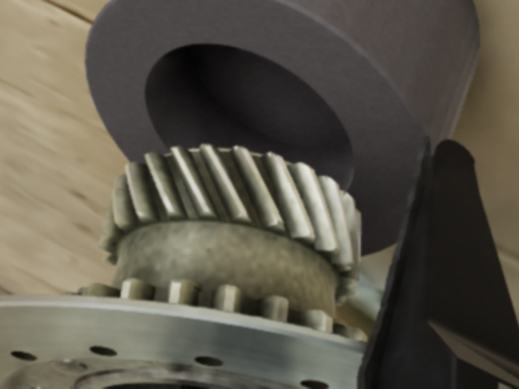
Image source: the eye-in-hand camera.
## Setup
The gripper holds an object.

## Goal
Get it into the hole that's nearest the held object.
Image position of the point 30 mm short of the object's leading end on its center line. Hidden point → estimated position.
[213, 362]
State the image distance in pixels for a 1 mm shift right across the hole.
4.7
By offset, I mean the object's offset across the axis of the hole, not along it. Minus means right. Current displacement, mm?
-5 mm
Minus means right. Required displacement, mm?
5 mm
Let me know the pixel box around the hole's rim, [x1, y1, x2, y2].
[145, 43, 353, 213]
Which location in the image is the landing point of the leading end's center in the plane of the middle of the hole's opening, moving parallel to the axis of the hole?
[275, 132]
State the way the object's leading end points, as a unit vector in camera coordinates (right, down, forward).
[0.14, -0.76, 0.63]
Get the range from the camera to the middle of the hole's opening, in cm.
18.2 cm
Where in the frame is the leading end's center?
[236, 201]
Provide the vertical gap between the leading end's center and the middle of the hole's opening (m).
0.019 m
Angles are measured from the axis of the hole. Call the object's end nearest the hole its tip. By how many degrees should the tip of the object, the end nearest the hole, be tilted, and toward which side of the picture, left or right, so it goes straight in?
19° to the right
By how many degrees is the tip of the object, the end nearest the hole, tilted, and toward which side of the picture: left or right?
19° to the left
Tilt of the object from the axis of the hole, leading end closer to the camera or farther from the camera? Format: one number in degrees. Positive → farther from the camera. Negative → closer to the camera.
-5
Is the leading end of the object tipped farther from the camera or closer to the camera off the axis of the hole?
Closer
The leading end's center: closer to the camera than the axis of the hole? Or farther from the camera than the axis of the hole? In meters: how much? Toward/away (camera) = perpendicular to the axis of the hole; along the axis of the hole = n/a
Closer, 0.005 m
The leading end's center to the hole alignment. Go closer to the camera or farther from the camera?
Farther
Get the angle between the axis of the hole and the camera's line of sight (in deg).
53 deg
